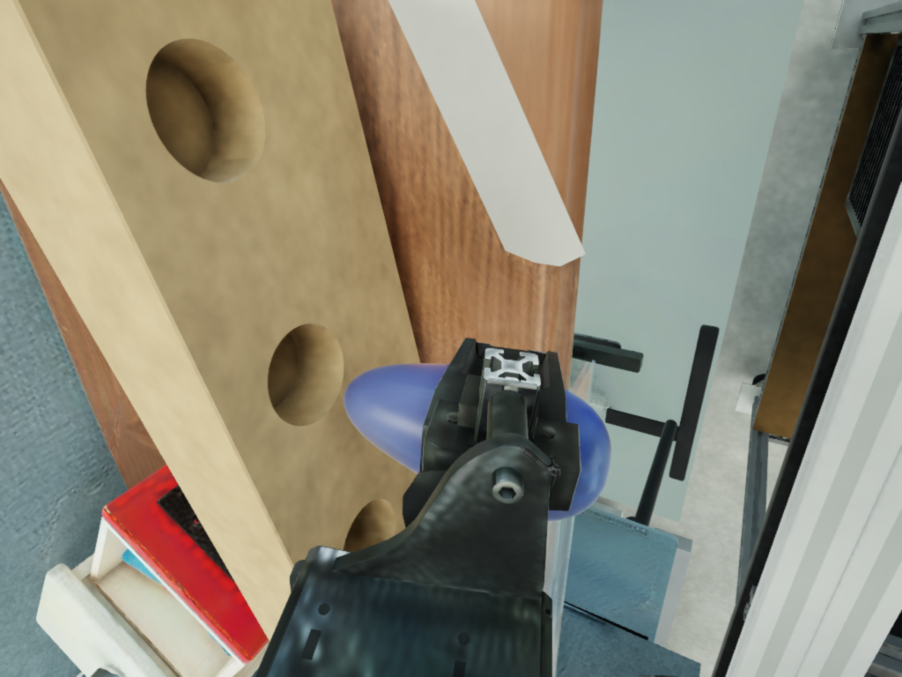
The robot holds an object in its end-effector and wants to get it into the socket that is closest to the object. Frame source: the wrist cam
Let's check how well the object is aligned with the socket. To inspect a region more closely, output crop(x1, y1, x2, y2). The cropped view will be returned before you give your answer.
crop(110, 90, 670, 650)
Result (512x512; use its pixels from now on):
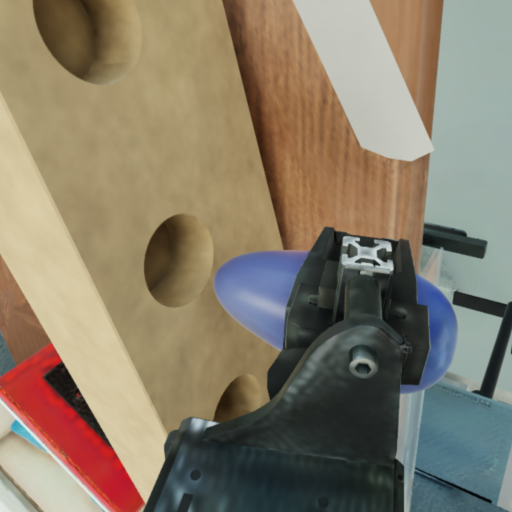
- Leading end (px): (216, 276)
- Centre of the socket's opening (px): (181, 260)
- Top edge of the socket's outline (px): (191, 213)
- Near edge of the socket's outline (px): (145, 253)
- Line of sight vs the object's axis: 63°
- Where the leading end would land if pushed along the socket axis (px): (184, 270)
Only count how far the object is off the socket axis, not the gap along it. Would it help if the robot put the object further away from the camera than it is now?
No
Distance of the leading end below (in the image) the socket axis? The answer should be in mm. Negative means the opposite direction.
3
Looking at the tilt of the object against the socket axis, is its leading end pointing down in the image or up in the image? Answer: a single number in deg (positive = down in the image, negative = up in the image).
-6
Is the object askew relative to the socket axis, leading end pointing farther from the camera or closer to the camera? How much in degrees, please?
Closer, 12°
